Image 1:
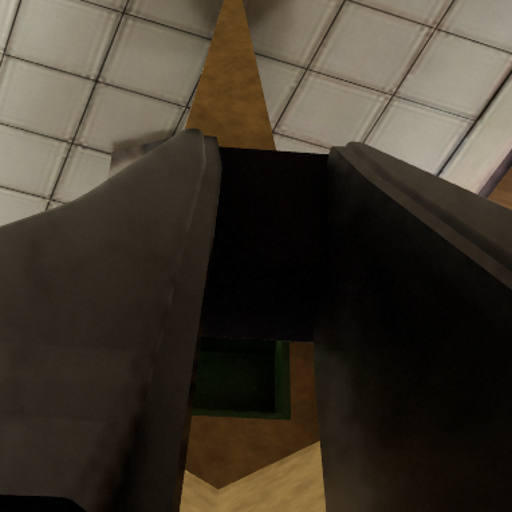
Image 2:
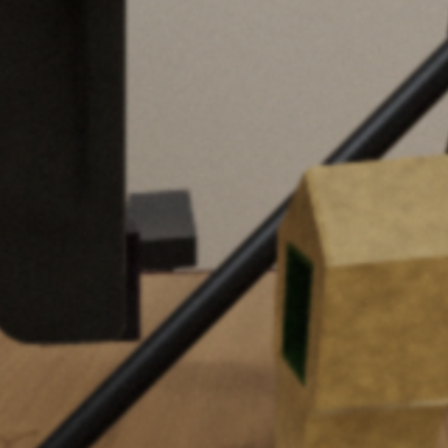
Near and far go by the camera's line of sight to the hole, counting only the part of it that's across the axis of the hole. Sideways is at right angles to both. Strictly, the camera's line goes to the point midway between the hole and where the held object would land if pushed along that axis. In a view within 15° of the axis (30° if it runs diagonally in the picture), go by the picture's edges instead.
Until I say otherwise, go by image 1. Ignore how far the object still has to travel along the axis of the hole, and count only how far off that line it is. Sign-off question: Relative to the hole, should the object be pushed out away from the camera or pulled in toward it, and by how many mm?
Out away from the camera, 4.6 mm
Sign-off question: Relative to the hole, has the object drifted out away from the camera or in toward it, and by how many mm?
In toward the camera, 4.6 mm
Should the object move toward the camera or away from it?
away
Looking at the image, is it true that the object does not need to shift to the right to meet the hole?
Yes
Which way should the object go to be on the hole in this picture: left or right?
left
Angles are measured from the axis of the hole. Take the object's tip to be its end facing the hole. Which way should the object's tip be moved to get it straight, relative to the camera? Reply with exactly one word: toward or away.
toward
